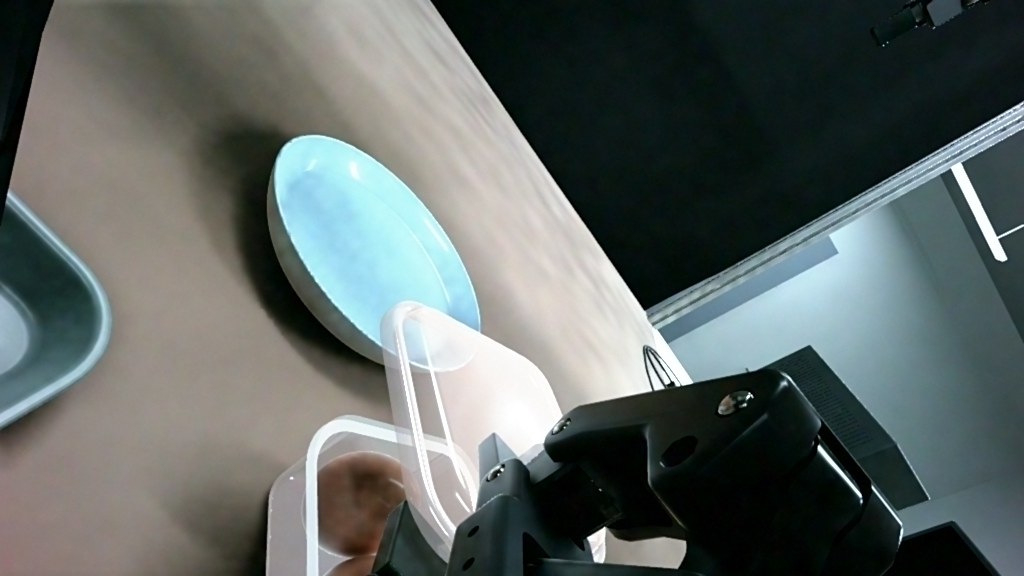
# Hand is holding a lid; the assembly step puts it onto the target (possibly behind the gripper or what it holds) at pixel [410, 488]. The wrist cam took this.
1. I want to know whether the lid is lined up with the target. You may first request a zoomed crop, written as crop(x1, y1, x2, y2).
crop(230, 106, 700, 576)
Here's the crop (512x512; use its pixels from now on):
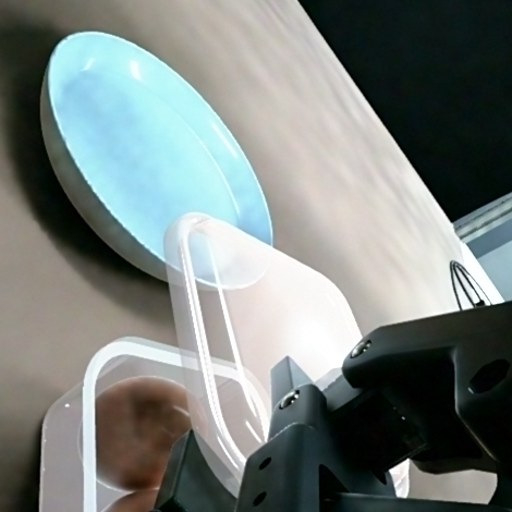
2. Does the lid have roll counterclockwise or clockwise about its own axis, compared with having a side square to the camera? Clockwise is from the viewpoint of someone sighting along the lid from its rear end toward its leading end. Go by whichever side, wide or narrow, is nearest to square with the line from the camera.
Clockwise
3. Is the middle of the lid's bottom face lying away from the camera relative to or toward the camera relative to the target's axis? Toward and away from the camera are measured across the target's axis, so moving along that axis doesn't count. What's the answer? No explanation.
Away
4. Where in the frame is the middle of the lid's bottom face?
(286, 360)
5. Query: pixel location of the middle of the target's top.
(196, 416)
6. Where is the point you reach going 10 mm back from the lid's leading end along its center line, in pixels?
(308, 345)
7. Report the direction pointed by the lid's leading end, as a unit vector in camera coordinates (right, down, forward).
[-0.75, 0.59, 0.29]
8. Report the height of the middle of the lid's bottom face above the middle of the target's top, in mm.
40 mm
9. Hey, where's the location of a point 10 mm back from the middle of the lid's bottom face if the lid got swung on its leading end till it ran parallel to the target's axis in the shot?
(309, 348)
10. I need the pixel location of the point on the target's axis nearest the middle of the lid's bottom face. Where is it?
(281, 372)
